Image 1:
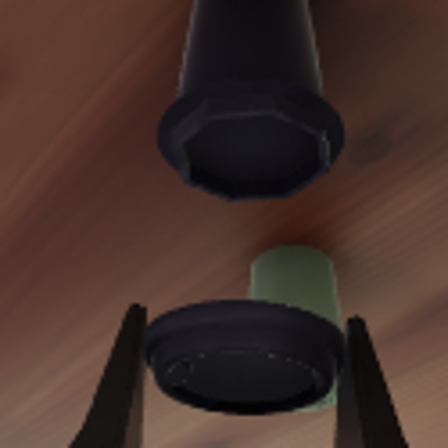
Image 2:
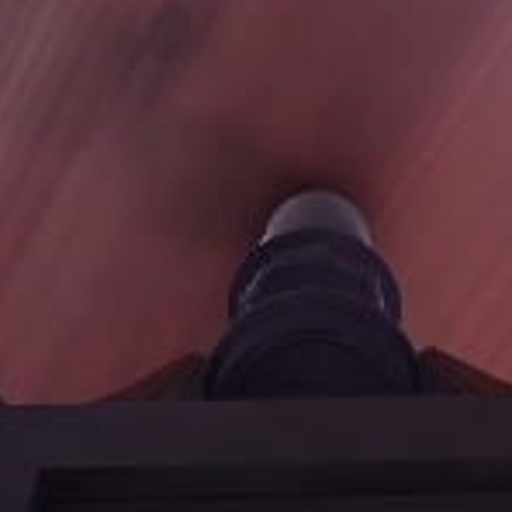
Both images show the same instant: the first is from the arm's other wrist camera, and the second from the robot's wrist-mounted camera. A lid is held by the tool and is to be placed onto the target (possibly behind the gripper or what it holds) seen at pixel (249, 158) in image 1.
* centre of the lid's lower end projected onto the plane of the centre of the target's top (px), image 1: (244, 180)
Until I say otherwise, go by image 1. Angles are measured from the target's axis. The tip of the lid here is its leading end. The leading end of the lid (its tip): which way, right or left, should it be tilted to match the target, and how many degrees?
Left, 2°
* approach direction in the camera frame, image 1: [-0.02, -0.85, 0.52]
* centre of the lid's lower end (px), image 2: (313, 390)
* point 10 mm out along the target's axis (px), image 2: (313, 348)
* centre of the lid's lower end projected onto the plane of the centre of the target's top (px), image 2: (317, 288)
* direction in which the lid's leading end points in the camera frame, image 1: [0.01, -0.86, 0.52]
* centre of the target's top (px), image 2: (314, 320)
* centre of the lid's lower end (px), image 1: (244, 346)
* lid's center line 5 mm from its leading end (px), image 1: (243, 372)
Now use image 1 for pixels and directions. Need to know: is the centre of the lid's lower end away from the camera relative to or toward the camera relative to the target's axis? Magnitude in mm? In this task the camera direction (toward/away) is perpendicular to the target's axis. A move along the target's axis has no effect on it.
7.1 mm away
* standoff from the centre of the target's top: 34.5 mm
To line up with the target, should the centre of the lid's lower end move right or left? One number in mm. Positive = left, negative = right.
-1.0
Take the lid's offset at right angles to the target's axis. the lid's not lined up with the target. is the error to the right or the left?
to the left
